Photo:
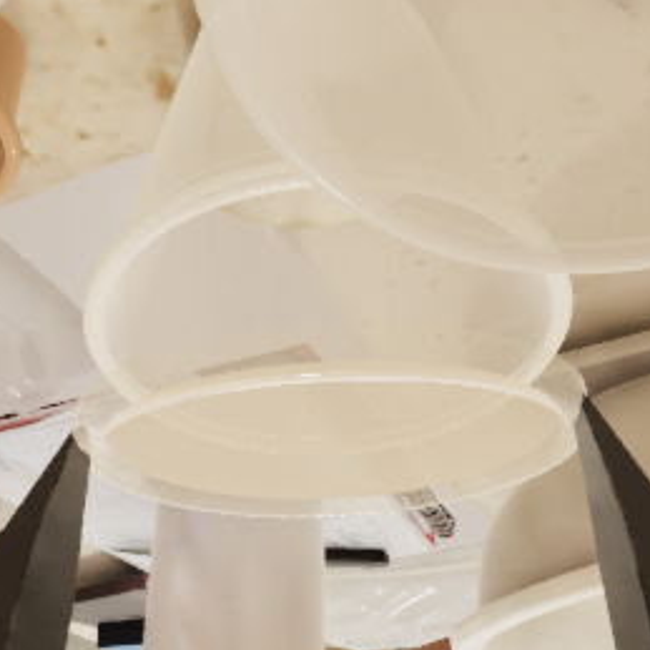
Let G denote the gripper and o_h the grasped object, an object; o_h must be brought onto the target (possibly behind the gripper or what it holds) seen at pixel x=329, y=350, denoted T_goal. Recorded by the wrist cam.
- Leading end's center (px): (332, 432)
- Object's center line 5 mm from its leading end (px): (333, 454)
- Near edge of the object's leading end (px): (325, 323)
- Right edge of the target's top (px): (568, 335)
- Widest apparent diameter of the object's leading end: 509 px
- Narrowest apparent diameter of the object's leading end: 168 px
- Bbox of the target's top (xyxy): [82, 172, 572, 456]
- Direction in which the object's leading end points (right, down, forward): [-0.03, -0.87, 0.49]
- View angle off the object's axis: 72 degrees
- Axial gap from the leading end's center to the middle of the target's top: 20 mm
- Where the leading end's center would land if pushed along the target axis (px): (328, 353)
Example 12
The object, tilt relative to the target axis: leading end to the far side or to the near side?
Near side
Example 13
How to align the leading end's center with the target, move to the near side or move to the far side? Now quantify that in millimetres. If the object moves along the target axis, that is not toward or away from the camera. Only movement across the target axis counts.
Near side, 1 mm
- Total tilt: 9 degrees
